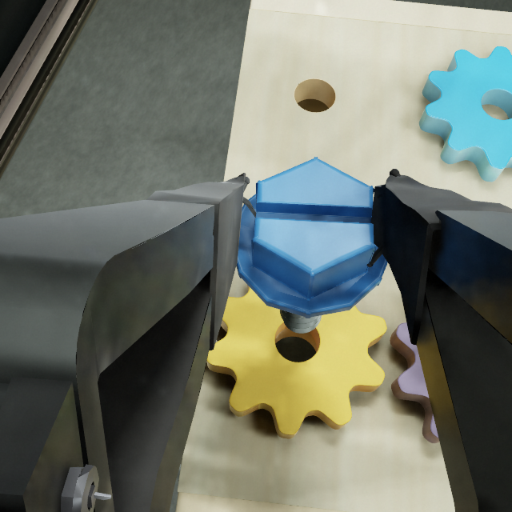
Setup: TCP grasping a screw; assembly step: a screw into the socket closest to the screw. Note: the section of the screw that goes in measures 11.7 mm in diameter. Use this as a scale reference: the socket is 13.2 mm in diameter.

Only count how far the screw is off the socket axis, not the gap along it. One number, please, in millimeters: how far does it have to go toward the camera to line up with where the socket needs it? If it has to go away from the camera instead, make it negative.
+3.3 mm
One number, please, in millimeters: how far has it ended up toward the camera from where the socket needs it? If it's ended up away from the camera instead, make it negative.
-3.3 mm
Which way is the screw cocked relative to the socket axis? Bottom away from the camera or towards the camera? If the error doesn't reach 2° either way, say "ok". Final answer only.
ok
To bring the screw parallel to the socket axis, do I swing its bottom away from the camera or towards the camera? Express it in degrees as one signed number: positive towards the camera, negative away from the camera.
-1
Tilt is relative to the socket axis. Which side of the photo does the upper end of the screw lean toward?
The left.
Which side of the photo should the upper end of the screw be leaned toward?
The right.
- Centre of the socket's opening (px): (297, 339)
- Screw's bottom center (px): (301, 316)
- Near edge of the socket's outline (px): (291, 361)
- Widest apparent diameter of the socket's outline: 46 px
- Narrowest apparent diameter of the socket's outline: 43 px
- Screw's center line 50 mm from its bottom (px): (313, 233)
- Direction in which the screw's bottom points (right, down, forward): [0.02, 0.43, 0.90]
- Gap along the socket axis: 11.9 mm
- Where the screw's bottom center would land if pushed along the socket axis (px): (298, 328)
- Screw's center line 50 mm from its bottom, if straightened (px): (324, 240)
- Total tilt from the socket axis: 3°
